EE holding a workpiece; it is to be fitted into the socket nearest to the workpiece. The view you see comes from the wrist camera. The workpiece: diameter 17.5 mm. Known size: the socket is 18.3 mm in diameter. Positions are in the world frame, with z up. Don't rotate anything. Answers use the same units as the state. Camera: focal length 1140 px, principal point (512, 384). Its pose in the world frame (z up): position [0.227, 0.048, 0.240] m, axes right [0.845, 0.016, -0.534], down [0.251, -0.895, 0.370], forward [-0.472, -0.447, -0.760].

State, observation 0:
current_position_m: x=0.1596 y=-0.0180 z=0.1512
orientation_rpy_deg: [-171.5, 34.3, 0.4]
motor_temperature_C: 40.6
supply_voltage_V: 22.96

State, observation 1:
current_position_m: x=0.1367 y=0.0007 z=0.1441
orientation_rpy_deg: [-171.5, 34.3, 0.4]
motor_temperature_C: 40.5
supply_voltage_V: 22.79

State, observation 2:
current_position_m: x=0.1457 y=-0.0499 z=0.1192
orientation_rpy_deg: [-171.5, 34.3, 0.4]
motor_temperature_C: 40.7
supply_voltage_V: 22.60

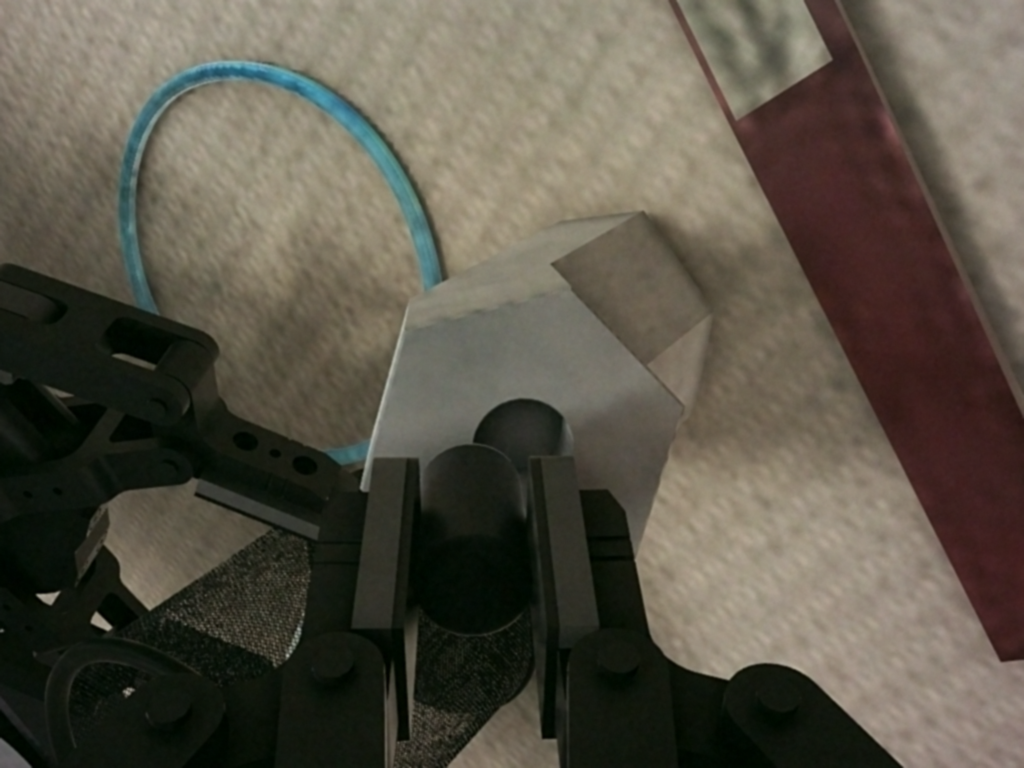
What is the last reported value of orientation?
[-171.5, 34.3, 0.4]

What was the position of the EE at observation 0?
x=0.1596 y=-0.0180 z=0.1512
